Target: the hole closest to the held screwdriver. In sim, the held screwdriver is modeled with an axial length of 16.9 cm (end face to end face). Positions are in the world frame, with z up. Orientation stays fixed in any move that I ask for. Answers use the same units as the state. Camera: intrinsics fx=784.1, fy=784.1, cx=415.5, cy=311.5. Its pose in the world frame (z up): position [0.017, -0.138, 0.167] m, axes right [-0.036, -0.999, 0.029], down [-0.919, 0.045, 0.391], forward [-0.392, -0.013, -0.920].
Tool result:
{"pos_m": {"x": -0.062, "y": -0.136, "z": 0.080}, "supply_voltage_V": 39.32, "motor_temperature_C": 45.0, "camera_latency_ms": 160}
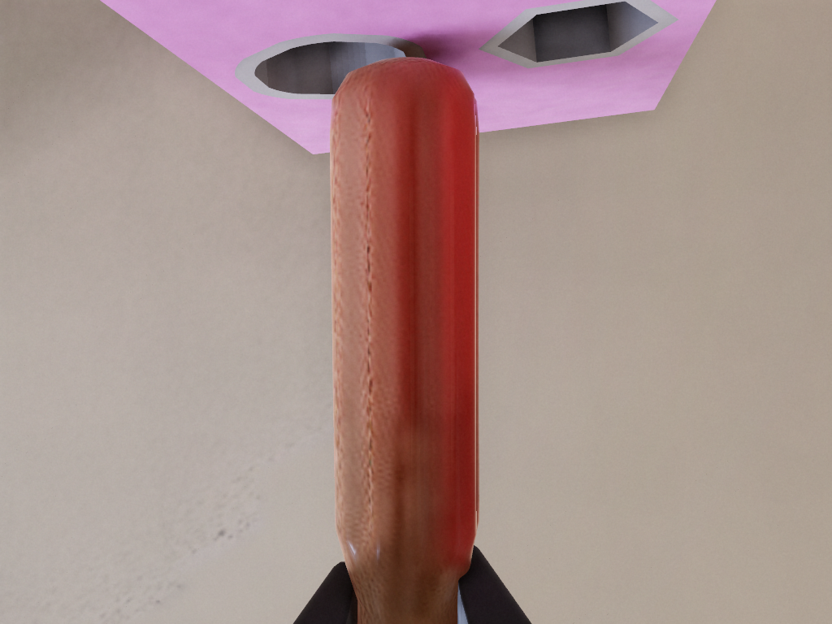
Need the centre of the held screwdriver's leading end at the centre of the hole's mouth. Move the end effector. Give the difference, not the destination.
{"x": -0.001, "y": 0.009, "z": -0.004}
